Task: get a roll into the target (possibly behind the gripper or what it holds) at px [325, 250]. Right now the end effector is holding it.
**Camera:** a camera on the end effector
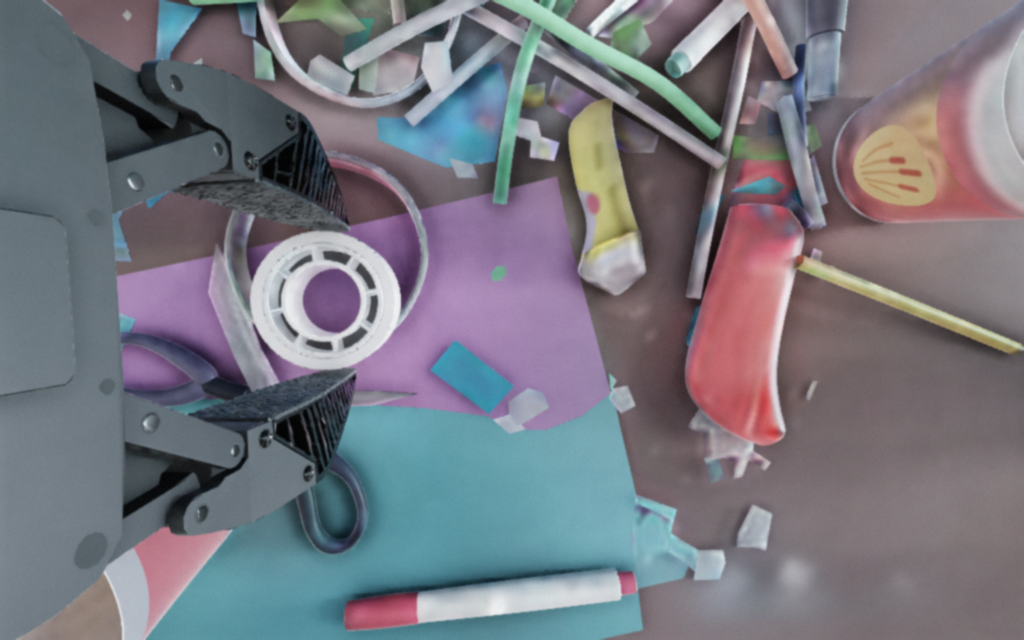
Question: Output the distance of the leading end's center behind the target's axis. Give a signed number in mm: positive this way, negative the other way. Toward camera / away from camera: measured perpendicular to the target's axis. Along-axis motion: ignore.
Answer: -10.3

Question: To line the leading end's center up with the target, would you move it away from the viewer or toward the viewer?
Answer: away

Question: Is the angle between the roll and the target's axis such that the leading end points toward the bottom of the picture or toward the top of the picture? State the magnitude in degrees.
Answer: down, 1 degree

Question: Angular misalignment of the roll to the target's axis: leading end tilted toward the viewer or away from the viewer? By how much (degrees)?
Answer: away, 5 degrees

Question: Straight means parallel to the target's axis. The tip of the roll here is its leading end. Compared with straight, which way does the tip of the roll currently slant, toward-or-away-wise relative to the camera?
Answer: Away from the camera
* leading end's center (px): (336, 300)
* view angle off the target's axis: 20 degrees
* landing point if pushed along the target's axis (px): (343, 300)
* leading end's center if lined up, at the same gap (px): (317, 248)
